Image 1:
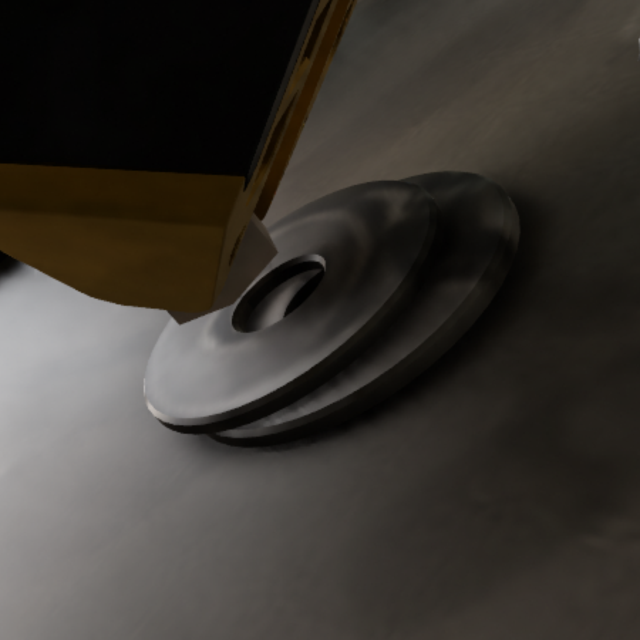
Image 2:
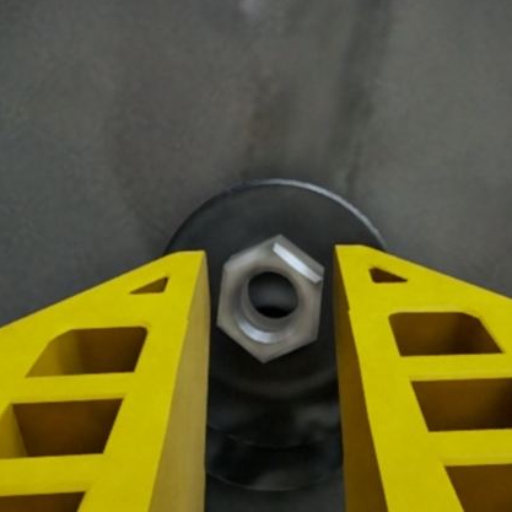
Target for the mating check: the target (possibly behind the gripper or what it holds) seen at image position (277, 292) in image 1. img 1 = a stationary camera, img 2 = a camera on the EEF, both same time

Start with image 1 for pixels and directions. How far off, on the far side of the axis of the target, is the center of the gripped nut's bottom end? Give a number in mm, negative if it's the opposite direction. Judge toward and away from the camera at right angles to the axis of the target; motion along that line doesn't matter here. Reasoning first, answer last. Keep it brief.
Image 1: leading end at [223, 275], target at [277, 292]
Image 2: leading end at [274, 289], target at [275, 310]
Let g be the gap along the axis, d the offset away from image 1's camera, and s the offset to the right in image 1
s ≈ -3.9 mm
In image 1 it looks 5.9 mm out along the axis: 0.92 g + 0.4 d + 0.01 s = 5.9
In image 2 it looks -2.9 mm out along the axis: 0.3 g - 0.72 d + 0.63 s = -2.9
Solving: g = 5.2 mm, d = 2.8 mm
Final answer: 2.8

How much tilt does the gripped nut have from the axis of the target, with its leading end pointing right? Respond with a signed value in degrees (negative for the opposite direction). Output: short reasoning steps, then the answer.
Leading end at [223, 275]
10 mm back along its center line: [175, 218]
If it were straight, that would be at [175, 217]
The difference has a component of 1.2 px left
At about 8.03 px/mm, that's 1.2 / 8.03 = 0.1 mm
Its tail end leans asin(0.1 / 10) = 1° that way, so its leading end points right
Final answer: 1

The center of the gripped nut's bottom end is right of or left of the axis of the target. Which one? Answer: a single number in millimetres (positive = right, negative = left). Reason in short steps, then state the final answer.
Leading end at [223, 275], target at [277, 292]
Gap along the axis ≈ 5.2 mm
Pushed straight on, it lands at [247, 305]
Its miss has a component of 31.1 px left
Scale that way ≈ 7.91 px/mm
Offset = 31.1 / 7.91 = 3.9 mm
Final answer: -3.9

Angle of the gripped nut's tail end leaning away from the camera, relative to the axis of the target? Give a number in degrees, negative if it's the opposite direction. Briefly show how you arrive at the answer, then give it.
Leading end at [223, 275]
10 mm back along its center line: [175, 218]
If it were straight, that would be at [175, 217]
The difference has a component of 0.6 px toward the camera
At about 2.35 px/mm, that's 0.6 / 2.35 = 0.3 mm
Its tail end leans asin(0.3 / 10) = 2° that way, so its leading end points away from the camera
Final answer: -2
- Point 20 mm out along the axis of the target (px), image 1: [180, 173]
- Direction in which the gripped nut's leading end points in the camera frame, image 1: [0.64, 0.72, 0.26]
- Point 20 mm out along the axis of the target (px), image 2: [262, 356]
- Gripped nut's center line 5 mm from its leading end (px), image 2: [270, 298]
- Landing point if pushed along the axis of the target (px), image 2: [277, 281]
